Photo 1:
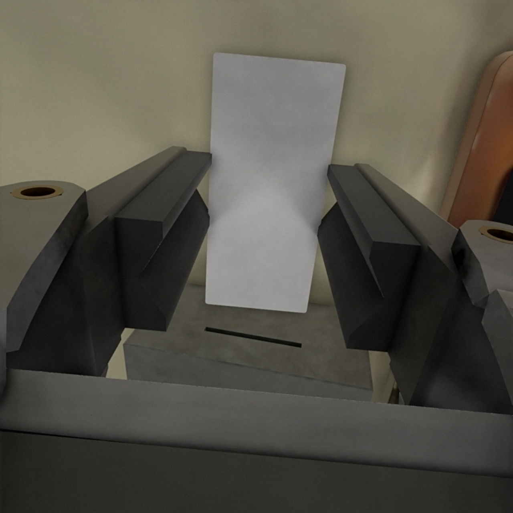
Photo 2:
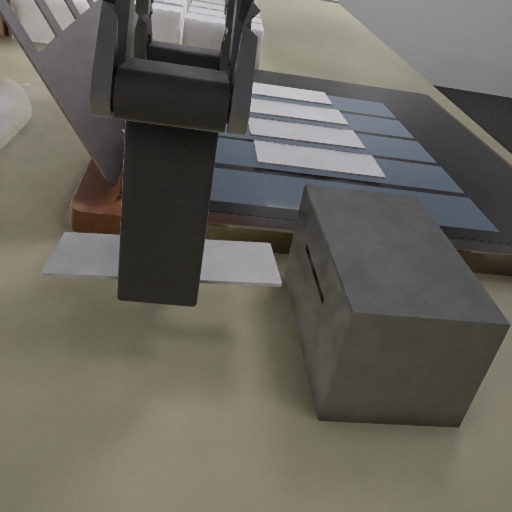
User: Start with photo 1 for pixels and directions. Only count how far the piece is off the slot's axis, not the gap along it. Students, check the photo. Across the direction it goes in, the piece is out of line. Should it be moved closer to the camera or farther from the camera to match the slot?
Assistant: Farther
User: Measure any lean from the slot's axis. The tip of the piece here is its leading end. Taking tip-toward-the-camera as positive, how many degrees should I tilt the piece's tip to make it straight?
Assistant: -3 degrees
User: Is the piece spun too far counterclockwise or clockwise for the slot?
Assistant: Counterclockwise
